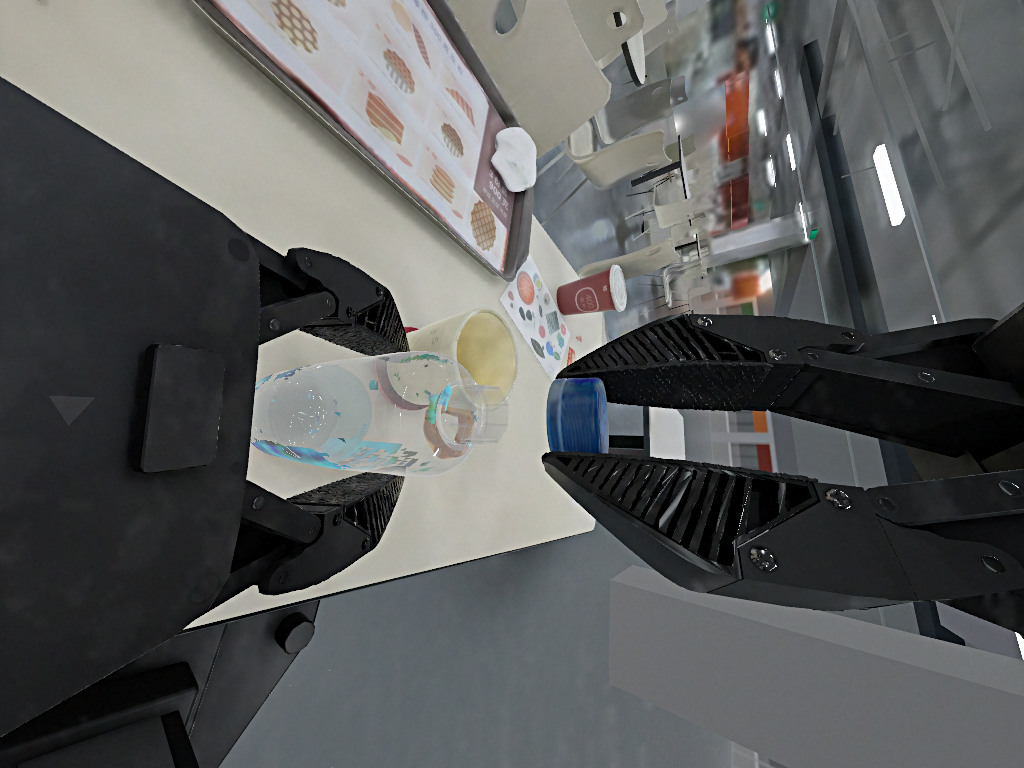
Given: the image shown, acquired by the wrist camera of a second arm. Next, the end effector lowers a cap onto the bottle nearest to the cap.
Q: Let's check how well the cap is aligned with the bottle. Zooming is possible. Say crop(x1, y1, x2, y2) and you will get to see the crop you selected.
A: crop(440, 310, 640, 510)
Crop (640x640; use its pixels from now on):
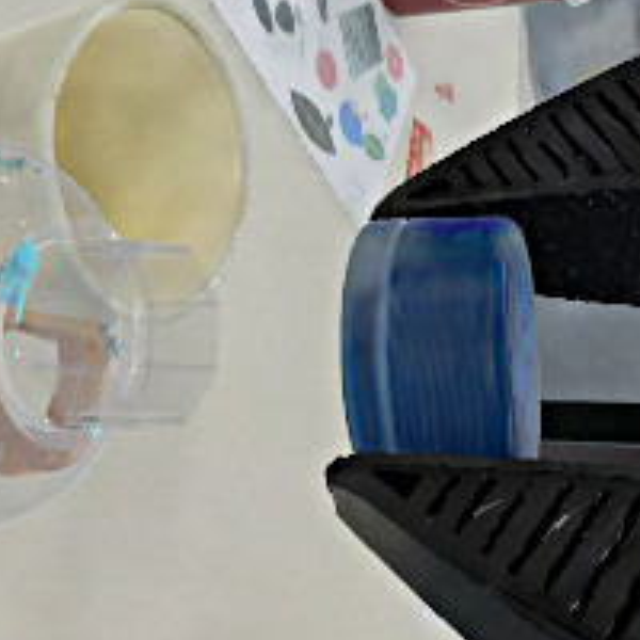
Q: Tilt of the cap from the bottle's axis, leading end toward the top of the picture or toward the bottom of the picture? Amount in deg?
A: down, 2 degrees
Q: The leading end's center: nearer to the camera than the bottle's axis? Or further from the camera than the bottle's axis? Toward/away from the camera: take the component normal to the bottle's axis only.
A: further
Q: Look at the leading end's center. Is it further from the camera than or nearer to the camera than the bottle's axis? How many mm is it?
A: further, 3.2 mm
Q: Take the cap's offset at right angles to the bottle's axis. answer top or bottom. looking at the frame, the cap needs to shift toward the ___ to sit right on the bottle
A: top
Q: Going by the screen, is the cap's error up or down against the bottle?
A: The error is down on the screen.
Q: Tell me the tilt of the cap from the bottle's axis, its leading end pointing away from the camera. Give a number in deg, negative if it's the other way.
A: -13
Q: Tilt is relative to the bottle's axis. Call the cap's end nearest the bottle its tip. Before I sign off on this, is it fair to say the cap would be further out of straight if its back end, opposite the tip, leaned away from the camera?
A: Yes
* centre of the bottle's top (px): (165, 333)
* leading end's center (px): (377, 355)
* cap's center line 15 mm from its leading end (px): (511, 353)
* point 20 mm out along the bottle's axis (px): (296, 334)
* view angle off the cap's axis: 76 degrees
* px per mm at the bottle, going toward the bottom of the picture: 7.7
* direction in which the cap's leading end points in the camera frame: [-0.92, 0.06, 0.38]
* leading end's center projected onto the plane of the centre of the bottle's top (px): (179, 352)
